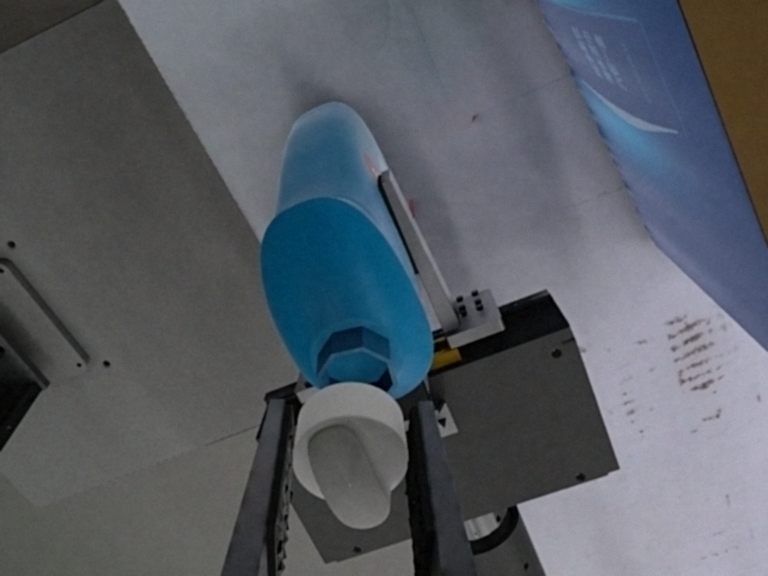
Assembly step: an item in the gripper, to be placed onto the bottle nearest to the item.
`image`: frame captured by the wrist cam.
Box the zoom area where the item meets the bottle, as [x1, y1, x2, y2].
[250, 330, 470, 550]
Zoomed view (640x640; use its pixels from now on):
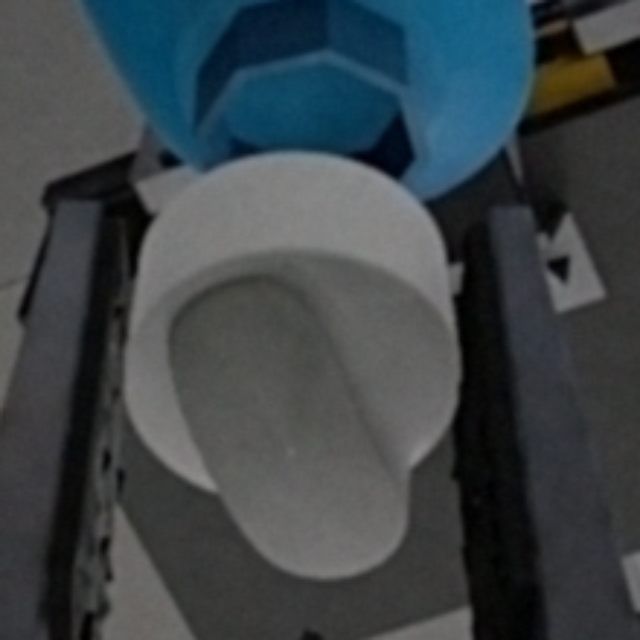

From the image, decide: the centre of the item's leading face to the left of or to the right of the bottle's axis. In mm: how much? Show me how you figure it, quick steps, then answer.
Leading end at (293,275), bottle at (311,148)
Gap along the axis ≈ 19.3 mm
Pushed straight on, it lands at (292,160)
Its miss has a component of 19.1 px left
Scale that way ≈ 8.96 px/mm
Offset = 19.1 / 8.96 = 2.1 mm
Answer: left, 2.1 mm

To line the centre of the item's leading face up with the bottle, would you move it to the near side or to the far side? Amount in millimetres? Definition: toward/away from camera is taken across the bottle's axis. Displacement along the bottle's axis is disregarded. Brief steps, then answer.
Leading end at (293,275), bottle at (311,148)
Gap along the axis ≈ 19.3 mm
Pushed straight on, it lands at (292,160)
Its miss has a component of 12.0 px to the far side
Scale that way ≈ 7.2 px/mm
Offset = 12.0 / 7.2 = 1.7 mm
Answer: near side, 1.7 mm

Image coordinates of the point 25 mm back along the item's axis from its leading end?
(292,458)

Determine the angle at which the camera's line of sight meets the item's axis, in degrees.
41 deg

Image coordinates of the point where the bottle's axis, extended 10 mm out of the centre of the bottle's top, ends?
(312,205)

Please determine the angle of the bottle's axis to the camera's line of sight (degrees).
37 deg

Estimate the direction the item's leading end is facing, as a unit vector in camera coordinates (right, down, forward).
[-0.04, -0.48, 0.88]

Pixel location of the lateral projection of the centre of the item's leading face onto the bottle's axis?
(314,262)
